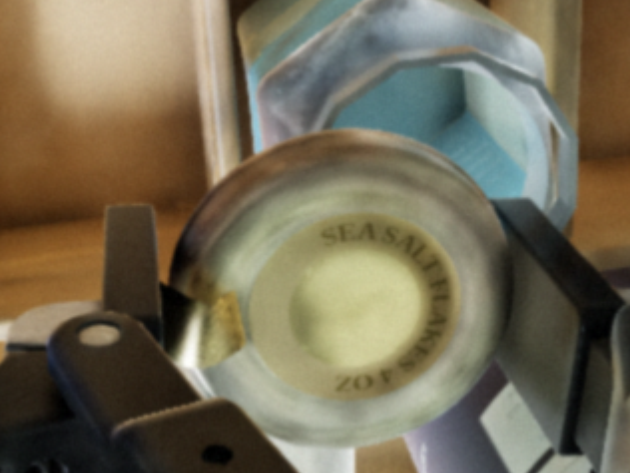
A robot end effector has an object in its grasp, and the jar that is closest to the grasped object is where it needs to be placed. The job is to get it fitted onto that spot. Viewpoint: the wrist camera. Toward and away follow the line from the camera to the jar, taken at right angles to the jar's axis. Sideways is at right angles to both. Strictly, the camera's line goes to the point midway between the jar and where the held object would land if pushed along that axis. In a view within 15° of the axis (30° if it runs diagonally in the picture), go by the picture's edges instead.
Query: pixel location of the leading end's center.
[336, 287]
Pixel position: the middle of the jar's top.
[439, 190]
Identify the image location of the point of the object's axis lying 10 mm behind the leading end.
[351, 321]
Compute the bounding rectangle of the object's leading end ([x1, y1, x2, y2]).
[167, 127, 505, 429]
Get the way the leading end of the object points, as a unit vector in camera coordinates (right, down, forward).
[-0.05, -0.37, 0.93]
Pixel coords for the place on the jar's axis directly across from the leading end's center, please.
[462, 220]
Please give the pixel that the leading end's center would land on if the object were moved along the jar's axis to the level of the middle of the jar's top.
[322, 253]
